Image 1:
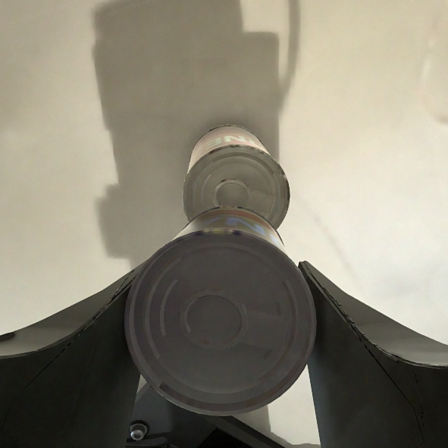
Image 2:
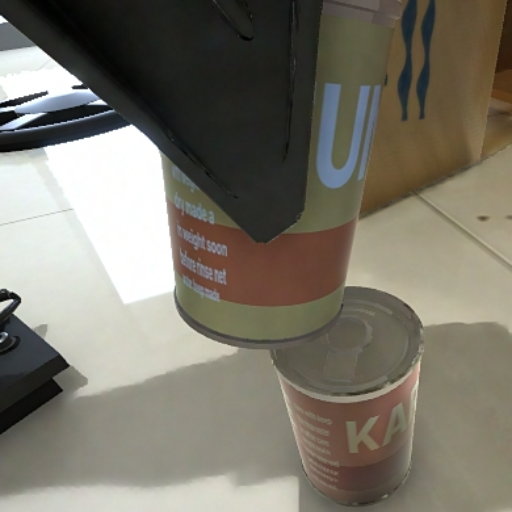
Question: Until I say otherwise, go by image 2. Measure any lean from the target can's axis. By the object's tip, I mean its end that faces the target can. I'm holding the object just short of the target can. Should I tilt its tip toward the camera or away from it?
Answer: Away from the camera.

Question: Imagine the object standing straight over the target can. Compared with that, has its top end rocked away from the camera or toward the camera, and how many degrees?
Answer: Away from the camera, 3 degrees.

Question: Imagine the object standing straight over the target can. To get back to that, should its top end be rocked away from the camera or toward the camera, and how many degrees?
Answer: Toward the camera, 3 degrees.

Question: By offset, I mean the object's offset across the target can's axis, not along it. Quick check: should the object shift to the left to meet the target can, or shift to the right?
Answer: It should shift to the right.

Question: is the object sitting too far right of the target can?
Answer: no

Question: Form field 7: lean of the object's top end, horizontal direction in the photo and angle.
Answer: Right, 14°

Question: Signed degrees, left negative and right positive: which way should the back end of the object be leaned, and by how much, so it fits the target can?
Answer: -14°

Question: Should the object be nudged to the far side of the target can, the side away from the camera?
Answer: No

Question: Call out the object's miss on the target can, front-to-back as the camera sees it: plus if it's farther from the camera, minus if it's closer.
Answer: +7.3 mm

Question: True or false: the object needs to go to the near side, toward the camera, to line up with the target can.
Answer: True
